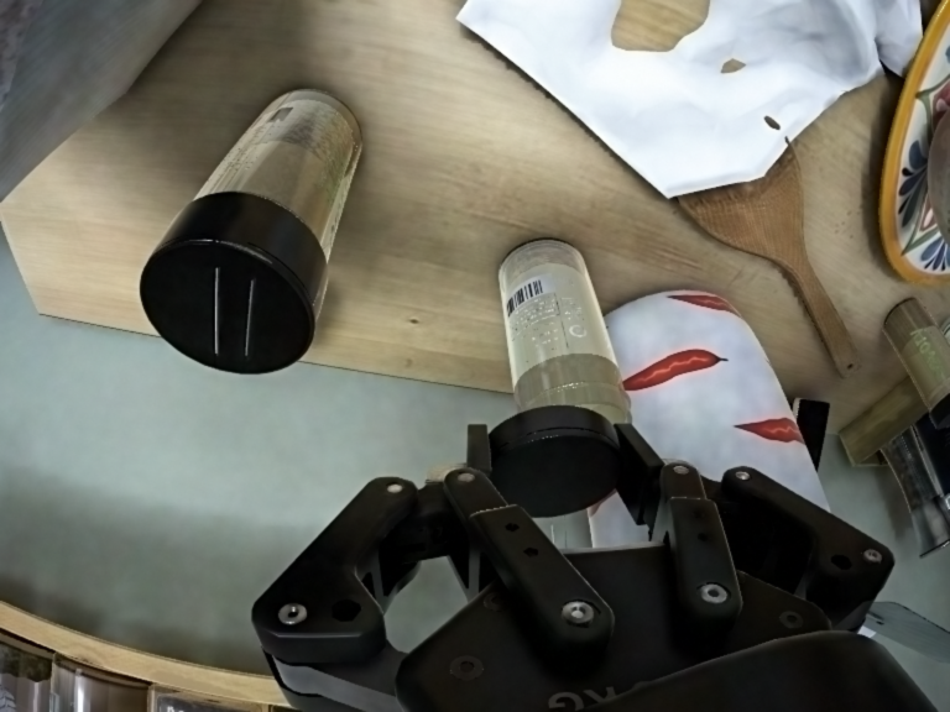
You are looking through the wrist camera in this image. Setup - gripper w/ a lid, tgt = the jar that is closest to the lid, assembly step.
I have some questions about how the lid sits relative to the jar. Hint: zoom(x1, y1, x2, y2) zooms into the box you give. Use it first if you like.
zoom(410, 260, 780, 630)
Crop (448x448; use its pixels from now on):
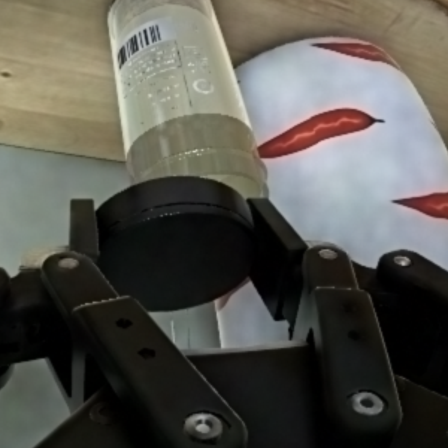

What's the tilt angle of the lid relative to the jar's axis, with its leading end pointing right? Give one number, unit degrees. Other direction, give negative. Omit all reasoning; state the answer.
-1

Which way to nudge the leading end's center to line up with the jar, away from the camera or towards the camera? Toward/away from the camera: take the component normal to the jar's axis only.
Away

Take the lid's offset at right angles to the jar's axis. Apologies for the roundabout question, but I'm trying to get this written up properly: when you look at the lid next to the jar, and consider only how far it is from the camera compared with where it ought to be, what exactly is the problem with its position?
It's too close to the camera

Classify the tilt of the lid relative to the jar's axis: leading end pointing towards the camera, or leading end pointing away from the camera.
Away

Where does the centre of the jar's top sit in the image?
(202, 209)

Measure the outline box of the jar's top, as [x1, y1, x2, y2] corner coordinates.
[132, 170, 268, 240]

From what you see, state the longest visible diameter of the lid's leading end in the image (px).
168

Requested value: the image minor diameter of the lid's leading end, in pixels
102

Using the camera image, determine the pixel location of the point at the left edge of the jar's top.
(133, 221)

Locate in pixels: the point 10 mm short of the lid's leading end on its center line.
(173, 260)

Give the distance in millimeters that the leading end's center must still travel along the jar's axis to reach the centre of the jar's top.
12.0 mm

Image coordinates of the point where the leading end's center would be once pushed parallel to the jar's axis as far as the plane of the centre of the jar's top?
(163, 199)
